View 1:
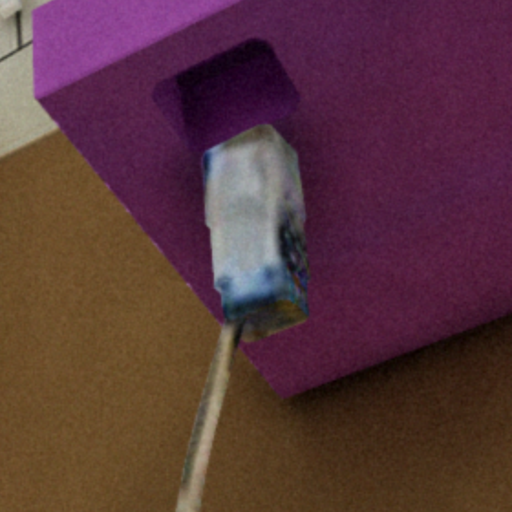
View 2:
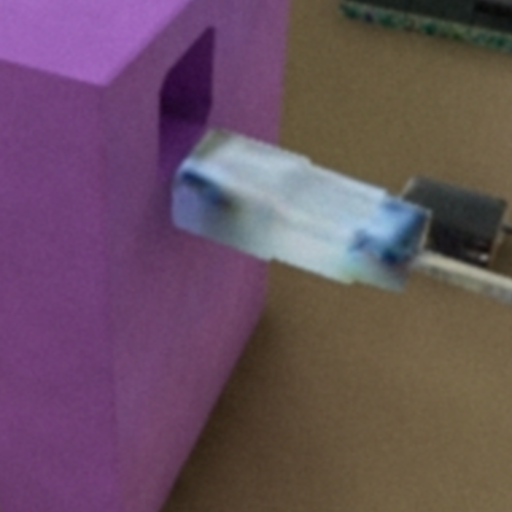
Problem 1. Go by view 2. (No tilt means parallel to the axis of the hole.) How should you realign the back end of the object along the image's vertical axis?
Tilt it up
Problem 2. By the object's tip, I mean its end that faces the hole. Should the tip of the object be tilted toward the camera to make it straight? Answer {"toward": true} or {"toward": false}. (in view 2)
{"toward": true}
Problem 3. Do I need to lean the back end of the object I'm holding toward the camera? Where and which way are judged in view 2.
No.
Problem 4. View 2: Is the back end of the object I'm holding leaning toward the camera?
Yes.
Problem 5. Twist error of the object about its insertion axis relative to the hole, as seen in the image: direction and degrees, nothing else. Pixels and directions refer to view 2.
counterclockwise 8°
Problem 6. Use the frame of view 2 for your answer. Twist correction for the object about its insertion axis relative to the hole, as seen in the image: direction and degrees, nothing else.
clockwise 8°
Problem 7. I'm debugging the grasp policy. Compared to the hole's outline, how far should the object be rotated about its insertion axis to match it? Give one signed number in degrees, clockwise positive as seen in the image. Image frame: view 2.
8°
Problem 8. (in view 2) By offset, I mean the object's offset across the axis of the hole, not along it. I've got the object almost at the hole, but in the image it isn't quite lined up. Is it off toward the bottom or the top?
bottom
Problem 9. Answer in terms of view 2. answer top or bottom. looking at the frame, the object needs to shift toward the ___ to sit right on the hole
top
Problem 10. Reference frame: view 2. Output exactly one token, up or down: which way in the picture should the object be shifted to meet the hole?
up
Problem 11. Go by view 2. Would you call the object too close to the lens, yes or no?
No
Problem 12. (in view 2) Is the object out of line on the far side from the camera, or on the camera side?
On the far side from the camera, 4.3 mm.
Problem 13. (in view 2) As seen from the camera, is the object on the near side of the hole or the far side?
far
